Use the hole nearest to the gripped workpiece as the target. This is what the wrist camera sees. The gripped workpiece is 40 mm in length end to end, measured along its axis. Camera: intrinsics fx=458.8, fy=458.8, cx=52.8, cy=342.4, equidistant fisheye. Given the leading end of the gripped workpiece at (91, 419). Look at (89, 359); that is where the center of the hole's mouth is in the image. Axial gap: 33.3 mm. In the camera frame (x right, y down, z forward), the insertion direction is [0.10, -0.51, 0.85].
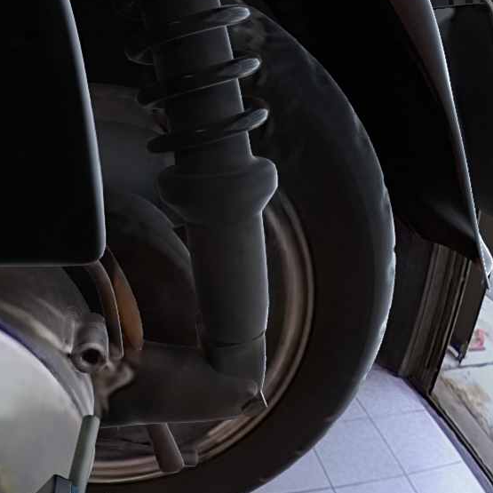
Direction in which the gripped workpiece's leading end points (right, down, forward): [0.22, -0.69, 0.69]
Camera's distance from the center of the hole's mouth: 18.1 cm
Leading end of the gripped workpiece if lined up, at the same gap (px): (85, 413)
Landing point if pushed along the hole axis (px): (94, 364)
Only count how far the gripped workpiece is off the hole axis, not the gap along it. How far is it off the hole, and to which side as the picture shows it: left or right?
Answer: 2 mm to the right
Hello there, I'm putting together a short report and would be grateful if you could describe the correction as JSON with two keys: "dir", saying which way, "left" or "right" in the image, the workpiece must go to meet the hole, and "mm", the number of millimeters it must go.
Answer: {"dir": "left", "mm": 2}
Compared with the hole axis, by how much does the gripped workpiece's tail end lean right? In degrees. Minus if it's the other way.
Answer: -7
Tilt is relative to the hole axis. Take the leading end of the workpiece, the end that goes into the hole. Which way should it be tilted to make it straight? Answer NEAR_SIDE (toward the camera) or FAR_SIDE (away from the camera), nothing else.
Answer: FAR_SIDE
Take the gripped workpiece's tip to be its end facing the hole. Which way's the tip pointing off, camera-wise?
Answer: Toward the camera.
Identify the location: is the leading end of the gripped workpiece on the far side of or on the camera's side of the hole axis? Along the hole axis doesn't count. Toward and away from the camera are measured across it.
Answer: Far side
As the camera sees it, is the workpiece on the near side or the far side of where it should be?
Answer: the far side
